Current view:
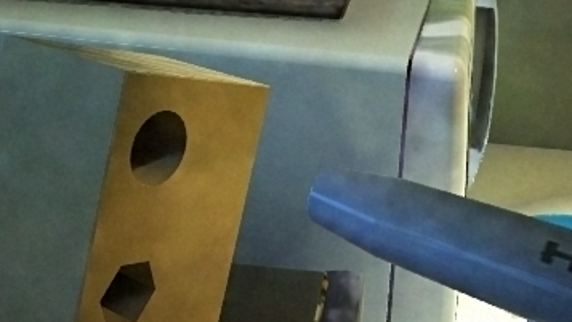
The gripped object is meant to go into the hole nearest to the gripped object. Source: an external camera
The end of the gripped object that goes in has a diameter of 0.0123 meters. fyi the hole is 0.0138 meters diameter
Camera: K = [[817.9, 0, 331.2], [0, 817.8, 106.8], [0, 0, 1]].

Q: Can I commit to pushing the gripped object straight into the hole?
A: Not yet. Swing the gripped object's rear end 4 deg towards the camera, pivoting on its leading end. Shift the gripped object 1.8 mm down in the image and 0.8 mm towards the camera. Then push it straight in.
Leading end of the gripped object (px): (322, 193)
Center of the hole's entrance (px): (159, 148)
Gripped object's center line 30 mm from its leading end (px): (505, 258)
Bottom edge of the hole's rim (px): (145, 186)
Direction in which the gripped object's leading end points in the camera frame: [-0.86, -0.26, 0.45]
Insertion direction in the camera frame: [-0.83, -0.23, 0.50]
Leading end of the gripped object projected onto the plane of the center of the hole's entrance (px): (165, 139)
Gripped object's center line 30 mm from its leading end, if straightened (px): (502, 256)
